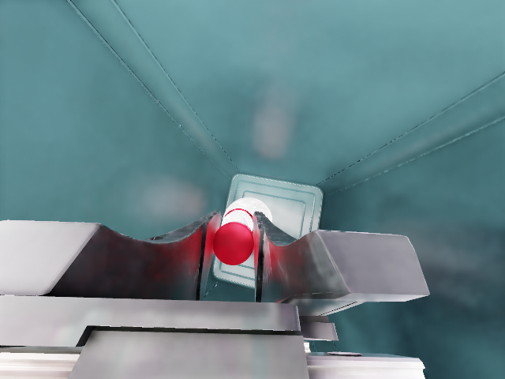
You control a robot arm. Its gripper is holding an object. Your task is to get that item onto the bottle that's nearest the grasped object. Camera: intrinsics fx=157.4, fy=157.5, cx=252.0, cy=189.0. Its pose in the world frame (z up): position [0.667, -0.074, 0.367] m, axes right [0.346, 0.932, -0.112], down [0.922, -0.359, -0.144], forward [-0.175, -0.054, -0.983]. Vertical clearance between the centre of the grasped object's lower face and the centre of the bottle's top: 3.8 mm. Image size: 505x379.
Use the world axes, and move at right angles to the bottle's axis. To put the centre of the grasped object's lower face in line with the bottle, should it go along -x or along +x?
-x
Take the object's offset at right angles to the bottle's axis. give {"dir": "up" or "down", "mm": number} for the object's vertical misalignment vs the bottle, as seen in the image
{"dir": "down", "mm": 11.1}
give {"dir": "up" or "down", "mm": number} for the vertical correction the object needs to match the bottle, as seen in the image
{"dir": "up", "mm": 11.1}
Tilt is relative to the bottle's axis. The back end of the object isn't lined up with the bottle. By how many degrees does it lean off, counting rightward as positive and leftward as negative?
+7.1°
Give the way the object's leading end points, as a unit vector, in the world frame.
[-0.02, -0.12, -0.99]
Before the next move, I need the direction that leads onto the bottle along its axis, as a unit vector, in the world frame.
[0.00, 0.00, -1.00]
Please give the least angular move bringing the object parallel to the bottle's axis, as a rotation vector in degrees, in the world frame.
[7, -1, 0]
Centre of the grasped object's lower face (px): [234, 240]
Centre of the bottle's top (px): [235, 226]
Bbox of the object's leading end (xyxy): [215, 221, 254, 261]
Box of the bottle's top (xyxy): [221, 212, 249, 241]
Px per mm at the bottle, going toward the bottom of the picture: 1.2
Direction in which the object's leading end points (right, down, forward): [-0.01, 0.17, 0.99]
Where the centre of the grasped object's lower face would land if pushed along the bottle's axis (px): [235, 240]
